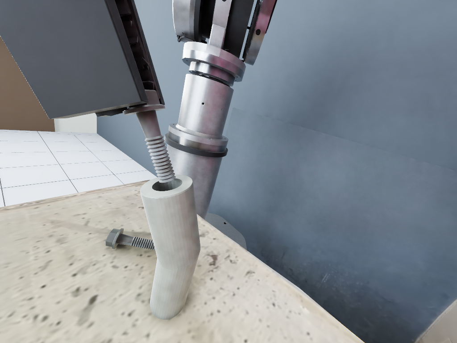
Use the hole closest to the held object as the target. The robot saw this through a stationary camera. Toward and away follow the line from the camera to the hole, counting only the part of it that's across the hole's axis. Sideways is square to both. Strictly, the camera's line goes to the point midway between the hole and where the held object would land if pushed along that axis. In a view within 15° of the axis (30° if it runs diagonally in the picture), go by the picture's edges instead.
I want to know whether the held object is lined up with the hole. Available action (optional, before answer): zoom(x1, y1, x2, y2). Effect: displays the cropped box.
zoom(130, 110, 230, 210)
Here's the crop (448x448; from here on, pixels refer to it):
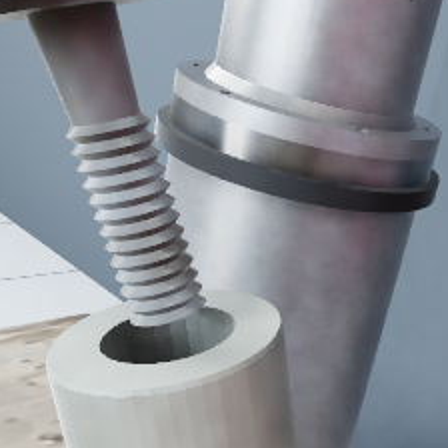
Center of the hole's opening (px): (169,332)
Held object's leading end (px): (168,309)
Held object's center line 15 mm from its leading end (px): (123,170)
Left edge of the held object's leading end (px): (130,320)
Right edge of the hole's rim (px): (235,320)
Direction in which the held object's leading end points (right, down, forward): [0.16, 0.92, 0.36]
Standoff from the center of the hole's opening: 3 mm
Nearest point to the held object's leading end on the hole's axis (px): (165,310)
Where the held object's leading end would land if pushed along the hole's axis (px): (172,331)
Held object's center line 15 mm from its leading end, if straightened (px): (143,169)
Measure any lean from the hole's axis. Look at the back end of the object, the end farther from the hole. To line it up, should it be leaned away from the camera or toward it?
Toward it
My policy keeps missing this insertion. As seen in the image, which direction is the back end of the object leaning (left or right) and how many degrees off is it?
Left, 6.9 degrees
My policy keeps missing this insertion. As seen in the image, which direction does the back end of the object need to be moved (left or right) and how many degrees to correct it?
Right, 6.9 degrees
